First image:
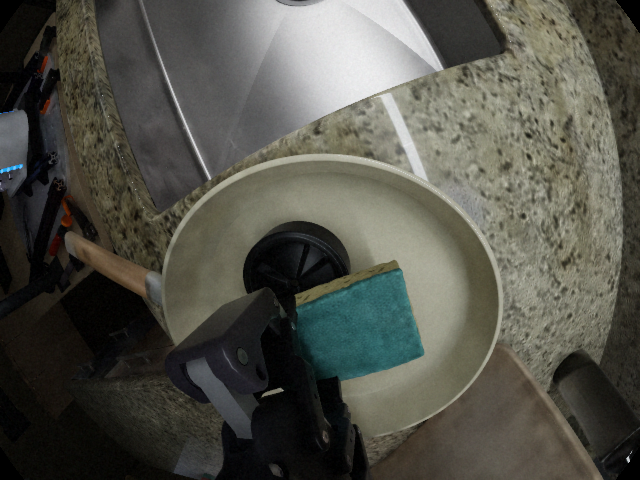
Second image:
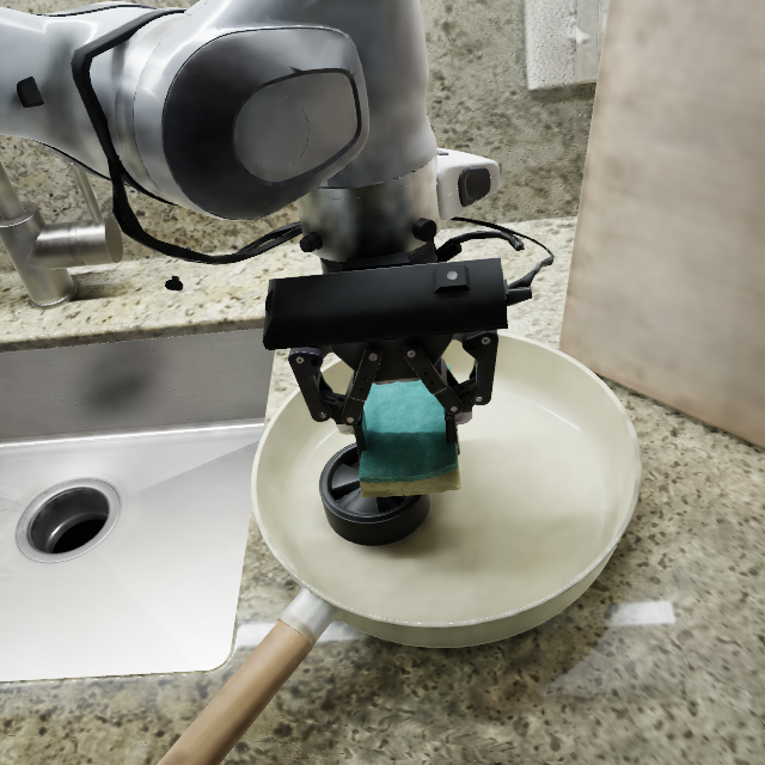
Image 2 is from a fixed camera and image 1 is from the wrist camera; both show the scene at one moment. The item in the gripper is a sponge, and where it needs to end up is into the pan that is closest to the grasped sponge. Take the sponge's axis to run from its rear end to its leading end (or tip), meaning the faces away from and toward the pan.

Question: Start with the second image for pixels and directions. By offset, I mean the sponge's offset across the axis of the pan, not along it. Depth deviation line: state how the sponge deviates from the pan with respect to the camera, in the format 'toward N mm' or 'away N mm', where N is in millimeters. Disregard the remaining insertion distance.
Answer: away 19.0 mm

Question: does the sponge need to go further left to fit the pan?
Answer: no

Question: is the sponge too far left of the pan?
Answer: yes
